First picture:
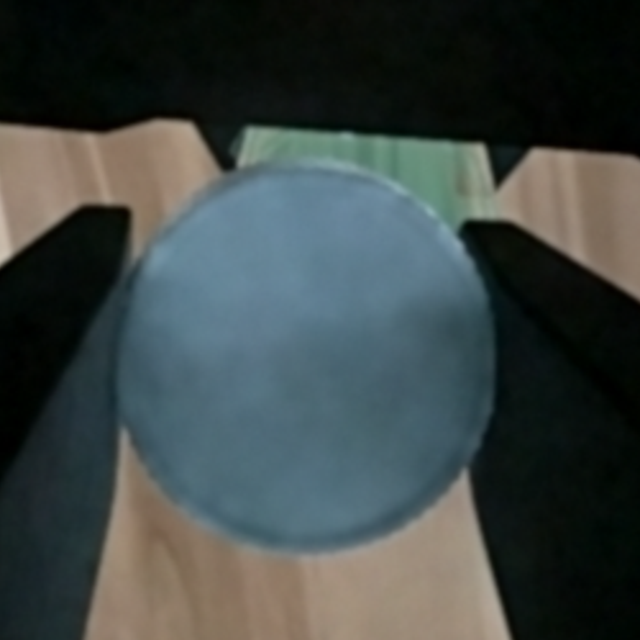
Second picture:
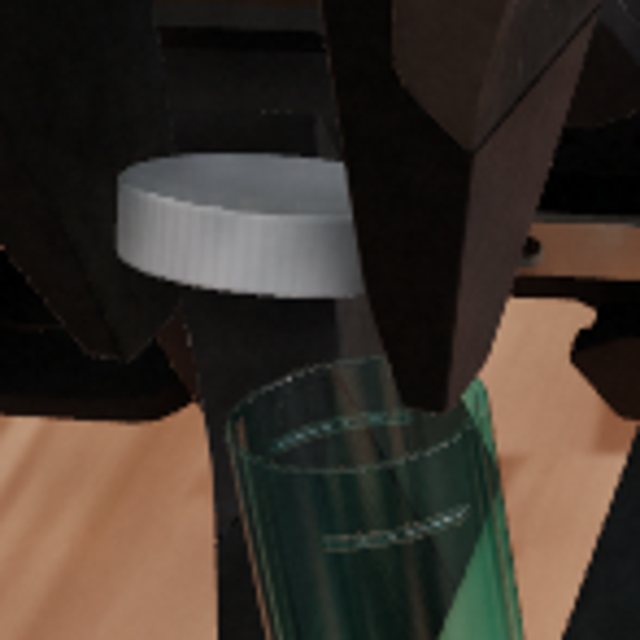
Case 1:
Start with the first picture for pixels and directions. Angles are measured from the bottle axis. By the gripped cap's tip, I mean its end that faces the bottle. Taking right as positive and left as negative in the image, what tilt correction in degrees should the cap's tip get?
6°
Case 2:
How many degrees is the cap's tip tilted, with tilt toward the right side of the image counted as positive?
-6°
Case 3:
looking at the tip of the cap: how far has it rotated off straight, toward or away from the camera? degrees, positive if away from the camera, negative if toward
+14°
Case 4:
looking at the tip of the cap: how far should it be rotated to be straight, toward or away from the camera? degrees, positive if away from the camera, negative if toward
-14°
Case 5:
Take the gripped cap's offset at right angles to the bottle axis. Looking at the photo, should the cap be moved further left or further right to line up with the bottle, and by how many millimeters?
Further right, 4.3 mm
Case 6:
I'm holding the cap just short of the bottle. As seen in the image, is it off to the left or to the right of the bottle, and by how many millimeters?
To the left, 4.3 mm
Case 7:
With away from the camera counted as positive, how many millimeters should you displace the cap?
-1.2 mm
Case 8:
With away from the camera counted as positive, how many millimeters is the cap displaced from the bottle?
1.2 mm
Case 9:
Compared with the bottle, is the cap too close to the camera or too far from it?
Too far
